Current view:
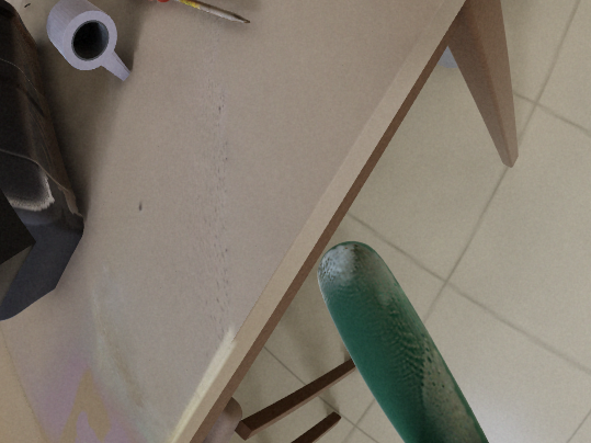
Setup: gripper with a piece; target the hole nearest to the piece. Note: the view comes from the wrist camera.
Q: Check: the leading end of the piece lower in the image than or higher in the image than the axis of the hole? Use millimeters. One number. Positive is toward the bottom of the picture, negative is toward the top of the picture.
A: -6

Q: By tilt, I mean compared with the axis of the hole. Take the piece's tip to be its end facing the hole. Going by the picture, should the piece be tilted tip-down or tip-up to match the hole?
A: tip-down

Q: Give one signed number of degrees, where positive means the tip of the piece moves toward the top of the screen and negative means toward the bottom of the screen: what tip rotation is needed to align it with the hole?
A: -6

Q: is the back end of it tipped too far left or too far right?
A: left
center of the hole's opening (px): (90, 40)
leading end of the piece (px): (337, 246)
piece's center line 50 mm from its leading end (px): (420, 394)
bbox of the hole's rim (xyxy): [73, 22, 107, 58]
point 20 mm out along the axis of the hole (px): (100, 49)
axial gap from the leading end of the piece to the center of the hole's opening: 221 mm
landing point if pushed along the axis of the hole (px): (78, 38)
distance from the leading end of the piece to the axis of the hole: 9 mm
